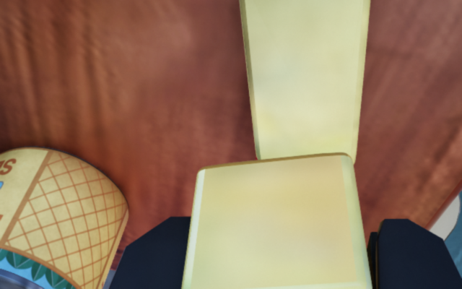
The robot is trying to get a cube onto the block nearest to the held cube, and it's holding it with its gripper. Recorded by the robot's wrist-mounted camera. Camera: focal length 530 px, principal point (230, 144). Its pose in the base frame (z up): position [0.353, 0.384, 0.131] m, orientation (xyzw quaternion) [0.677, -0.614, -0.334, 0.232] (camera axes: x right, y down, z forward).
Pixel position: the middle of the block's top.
(303, 87)

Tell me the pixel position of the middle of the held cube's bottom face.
(282, 204)

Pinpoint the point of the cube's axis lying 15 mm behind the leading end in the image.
(283, 268)

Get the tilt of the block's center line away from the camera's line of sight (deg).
41 deg

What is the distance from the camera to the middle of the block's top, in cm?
13.4 cm

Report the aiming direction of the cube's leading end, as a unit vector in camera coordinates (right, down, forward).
[0.05, -0.70, 0.71]

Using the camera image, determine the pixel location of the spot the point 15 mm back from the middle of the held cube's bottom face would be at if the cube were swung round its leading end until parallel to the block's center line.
(274, 269)

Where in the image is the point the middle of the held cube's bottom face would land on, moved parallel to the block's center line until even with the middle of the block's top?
(297, 88)

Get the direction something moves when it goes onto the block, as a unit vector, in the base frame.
[0.00, 0.00, -1.00]

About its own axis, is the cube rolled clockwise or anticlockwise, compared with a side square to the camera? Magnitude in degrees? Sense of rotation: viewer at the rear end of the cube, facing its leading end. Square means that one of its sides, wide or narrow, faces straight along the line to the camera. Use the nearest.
Anticlockwise, 7 deg

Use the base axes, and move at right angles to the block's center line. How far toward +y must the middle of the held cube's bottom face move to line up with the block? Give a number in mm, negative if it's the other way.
-1.6

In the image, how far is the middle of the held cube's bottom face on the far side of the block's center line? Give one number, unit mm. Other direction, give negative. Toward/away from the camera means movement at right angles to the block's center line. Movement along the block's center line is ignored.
0.4

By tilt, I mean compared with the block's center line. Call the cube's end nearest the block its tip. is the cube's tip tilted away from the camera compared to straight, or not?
yes

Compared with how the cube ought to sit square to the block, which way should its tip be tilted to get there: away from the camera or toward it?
Toward it

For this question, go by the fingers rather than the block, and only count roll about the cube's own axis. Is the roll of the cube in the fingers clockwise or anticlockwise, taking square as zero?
Anticlockwise

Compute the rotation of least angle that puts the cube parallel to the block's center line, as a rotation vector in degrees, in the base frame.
[-7, -3, 0]

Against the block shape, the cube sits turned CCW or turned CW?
CCW
